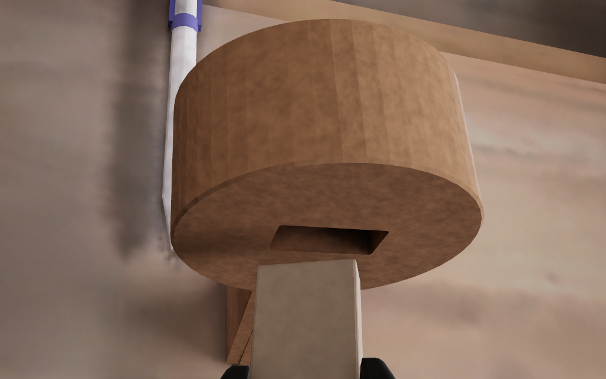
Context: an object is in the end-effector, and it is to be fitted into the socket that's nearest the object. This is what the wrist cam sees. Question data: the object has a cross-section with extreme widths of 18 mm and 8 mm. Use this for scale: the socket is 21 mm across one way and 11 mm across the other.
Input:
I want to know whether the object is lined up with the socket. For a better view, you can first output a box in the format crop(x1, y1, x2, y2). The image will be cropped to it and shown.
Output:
crop(180, 120, 430, 370)
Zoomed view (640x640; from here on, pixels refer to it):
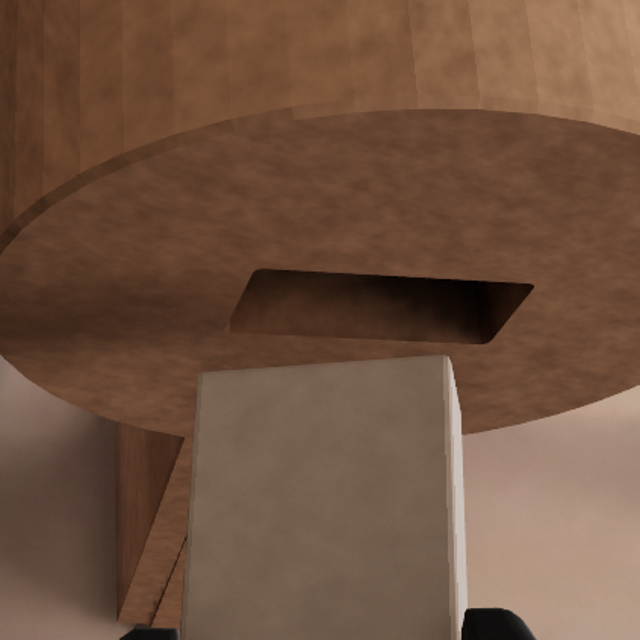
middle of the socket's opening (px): [377, 308]
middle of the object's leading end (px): [330, 390]
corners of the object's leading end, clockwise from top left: [196, 369], [449, 351], [461, 411], [218, 427]
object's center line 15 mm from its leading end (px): [327, 583]
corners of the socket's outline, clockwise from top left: [255, 268], [537, 284], [487, 344], [222, 332]
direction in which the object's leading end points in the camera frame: [0.02, -0.78, 0.62]
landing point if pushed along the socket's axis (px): [324, 309]
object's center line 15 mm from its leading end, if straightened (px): [345, 597]
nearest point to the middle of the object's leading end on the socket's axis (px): [384, 389]

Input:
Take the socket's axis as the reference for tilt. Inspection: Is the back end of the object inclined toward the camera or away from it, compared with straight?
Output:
The back end is inclined 10° toward the camera.

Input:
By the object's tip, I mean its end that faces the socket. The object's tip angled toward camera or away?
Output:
away

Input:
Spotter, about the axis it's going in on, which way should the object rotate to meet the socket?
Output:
Clockwise

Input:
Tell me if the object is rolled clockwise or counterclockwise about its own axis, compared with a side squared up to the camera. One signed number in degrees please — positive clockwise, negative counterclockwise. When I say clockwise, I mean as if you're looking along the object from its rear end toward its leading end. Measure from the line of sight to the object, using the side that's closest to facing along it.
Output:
-9

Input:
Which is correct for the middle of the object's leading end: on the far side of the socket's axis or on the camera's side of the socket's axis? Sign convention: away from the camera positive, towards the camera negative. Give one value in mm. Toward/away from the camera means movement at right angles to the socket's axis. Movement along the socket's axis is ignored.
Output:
0

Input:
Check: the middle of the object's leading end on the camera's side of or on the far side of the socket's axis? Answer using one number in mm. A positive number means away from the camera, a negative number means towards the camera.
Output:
0

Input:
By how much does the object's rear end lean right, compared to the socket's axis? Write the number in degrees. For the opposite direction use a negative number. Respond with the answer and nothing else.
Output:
-4

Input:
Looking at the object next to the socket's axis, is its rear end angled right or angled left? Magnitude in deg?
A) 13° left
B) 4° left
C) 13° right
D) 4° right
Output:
B
